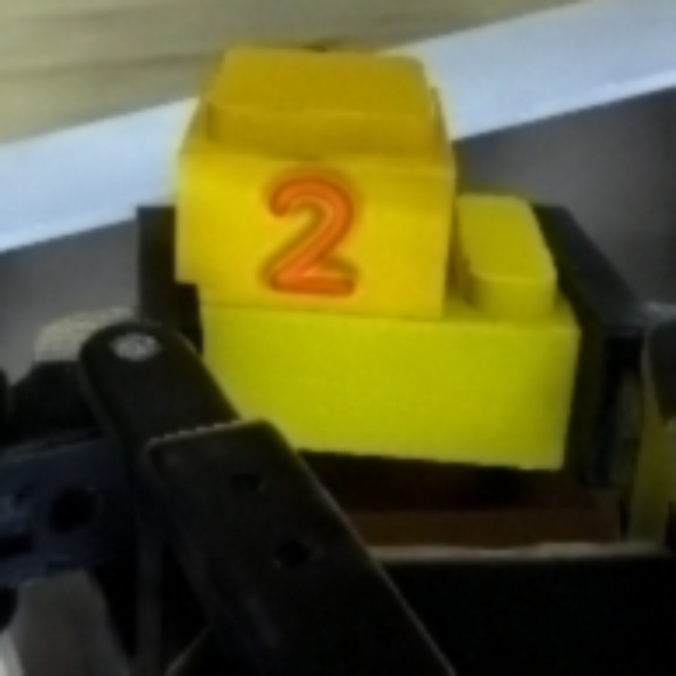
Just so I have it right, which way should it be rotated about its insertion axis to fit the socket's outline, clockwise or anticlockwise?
Anticlockwise
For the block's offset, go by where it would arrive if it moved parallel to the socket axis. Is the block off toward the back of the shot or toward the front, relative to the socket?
Toward the front
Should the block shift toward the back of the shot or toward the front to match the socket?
Toward the back
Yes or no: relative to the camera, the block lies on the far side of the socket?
No
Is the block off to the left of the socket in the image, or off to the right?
It's off to the left.
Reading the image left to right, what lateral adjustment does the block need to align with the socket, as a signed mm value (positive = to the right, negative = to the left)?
+6.1 mm
